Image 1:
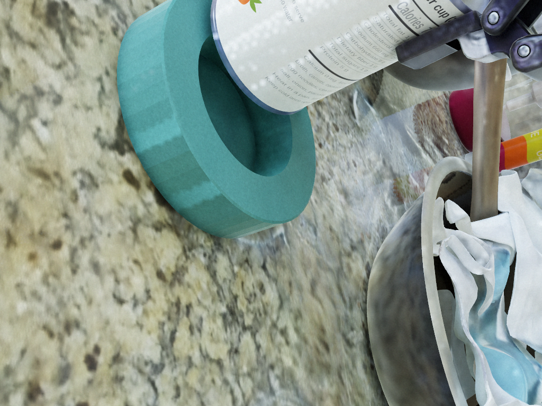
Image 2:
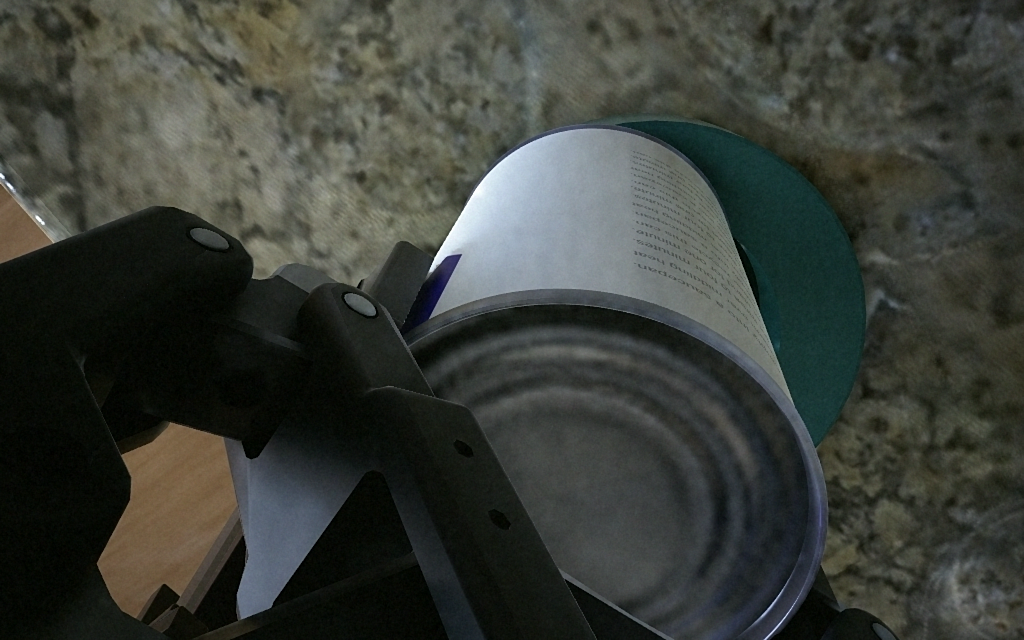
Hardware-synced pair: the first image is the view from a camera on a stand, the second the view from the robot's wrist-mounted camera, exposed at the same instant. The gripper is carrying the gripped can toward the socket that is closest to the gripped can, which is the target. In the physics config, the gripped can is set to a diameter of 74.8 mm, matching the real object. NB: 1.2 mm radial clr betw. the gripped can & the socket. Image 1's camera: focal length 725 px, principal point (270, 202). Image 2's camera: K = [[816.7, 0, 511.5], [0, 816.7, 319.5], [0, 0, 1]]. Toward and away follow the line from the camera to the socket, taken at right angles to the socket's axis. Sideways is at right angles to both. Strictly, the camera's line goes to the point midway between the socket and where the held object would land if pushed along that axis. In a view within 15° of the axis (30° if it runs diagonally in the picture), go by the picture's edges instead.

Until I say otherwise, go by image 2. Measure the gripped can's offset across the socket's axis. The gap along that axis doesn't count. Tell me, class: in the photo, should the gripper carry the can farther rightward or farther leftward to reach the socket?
It should carry it farther rightward.
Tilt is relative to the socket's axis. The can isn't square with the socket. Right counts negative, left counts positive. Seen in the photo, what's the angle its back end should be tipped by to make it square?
-6°
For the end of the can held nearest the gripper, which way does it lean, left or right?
left
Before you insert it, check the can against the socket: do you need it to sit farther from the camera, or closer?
Farther
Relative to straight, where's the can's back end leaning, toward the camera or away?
It's leaning away from the camera.
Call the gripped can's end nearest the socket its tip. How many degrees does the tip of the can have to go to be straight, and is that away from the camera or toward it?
5°, away from the camera
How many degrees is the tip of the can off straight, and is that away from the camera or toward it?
5°, toward the camera
